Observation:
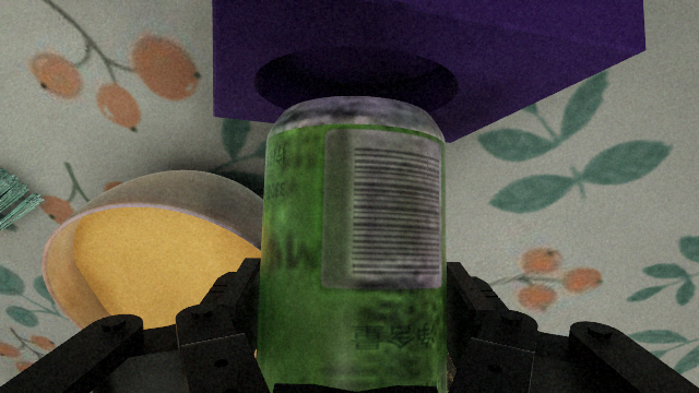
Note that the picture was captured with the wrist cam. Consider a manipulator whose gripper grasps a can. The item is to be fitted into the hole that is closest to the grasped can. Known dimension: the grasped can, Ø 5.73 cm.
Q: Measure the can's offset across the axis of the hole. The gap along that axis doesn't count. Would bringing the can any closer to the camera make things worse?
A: No
